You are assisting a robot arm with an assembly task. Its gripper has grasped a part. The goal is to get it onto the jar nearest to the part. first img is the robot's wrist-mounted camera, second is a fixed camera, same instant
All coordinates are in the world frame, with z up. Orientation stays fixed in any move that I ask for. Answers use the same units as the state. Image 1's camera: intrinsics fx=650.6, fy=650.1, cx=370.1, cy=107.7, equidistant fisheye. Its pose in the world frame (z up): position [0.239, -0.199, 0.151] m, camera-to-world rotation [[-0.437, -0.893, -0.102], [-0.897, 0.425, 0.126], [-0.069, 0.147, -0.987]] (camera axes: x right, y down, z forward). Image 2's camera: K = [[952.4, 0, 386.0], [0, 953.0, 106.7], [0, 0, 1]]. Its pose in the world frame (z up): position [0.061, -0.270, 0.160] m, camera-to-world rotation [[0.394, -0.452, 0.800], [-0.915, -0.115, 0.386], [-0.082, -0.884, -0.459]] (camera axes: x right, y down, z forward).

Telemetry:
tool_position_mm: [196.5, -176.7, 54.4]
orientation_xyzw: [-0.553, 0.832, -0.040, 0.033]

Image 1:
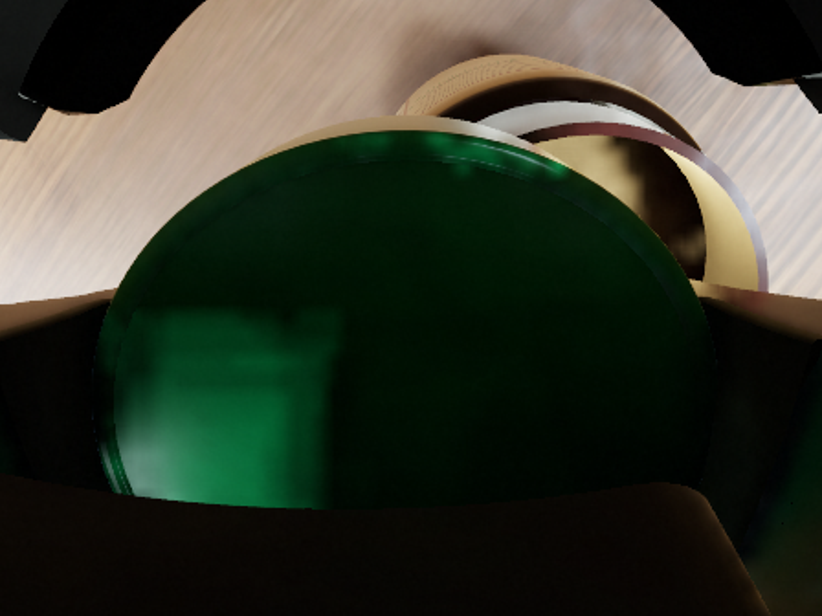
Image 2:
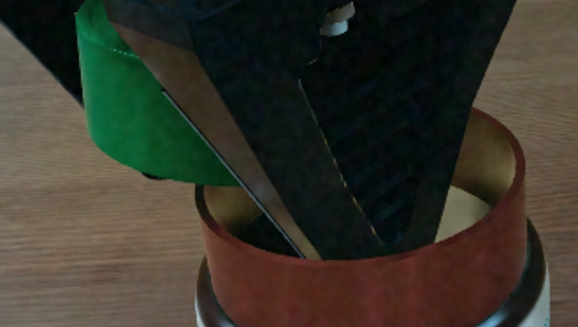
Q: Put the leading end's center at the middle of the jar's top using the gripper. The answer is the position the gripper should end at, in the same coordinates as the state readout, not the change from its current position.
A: [189.0, -199.0, 48.6]
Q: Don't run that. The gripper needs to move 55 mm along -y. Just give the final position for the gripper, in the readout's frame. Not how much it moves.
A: [196.5, -231.7, 54.4]
